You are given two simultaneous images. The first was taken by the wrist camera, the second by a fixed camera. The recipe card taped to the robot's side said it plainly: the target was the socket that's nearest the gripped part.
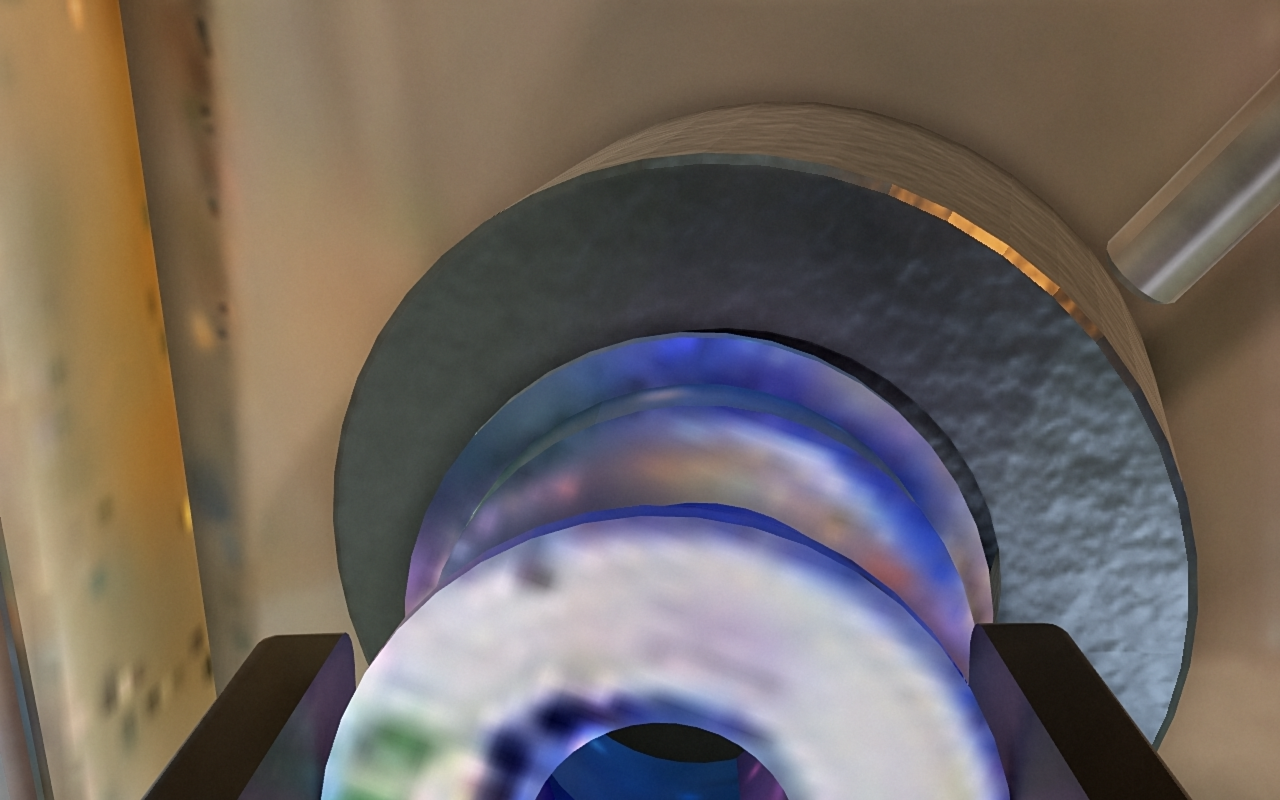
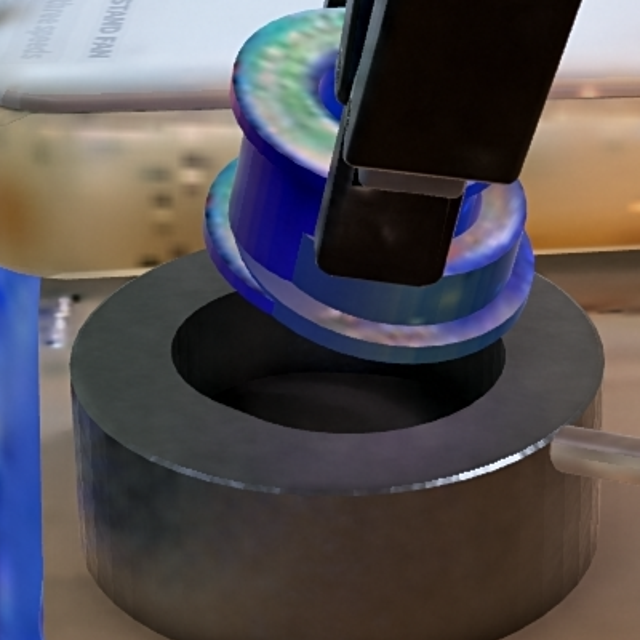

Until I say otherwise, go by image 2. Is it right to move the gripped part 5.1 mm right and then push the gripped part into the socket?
Not yet. That move goes the wrong way. Tilt the gripped part's rear end 12° left and 13° to the far side, pivoting on its leading end. Shift the gripped part 5.1 mm left. Then guide it straight in.
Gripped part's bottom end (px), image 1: [686, 637]
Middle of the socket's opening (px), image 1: [729, 590]
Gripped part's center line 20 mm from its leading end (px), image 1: [683, 716]
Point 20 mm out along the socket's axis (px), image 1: [689, 687]
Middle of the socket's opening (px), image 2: [337, 351]
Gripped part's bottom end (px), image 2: [365, 254]
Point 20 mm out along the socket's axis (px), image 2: [336, 253]
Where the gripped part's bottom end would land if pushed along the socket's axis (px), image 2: [366, 350]
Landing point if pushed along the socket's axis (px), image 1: [726, 548]
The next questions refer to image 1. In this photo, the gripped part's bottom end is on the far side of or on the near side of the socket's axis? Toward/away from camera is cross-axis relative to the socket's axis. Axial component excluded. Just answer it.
Near side
